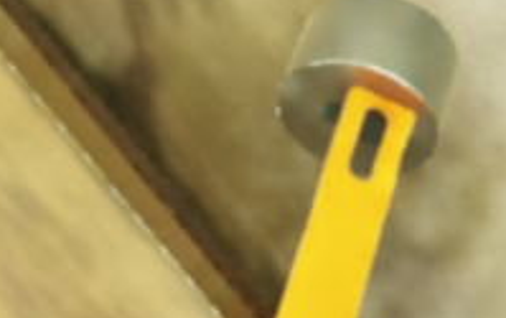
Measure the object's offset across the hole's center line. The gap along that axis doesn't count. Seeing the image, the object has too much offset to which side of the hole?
The right
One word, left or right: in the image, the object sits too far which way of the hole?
right
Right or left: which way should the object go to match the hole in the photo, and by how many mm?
Left, 6 mm
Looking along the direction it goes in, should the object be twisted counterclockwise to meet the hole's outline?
No.
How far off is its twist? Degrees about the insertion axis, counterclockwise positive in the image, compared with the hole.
+6
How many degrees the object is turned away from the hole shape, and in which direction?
6° counterclockwise
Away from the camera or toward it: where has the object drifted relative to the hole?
Toward it
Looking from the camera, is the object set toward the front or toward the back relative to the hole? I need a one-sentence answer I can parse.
It is set toward the front.
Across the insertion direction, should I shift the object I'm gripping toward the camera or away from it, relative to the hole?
I should shift it away from the camera.
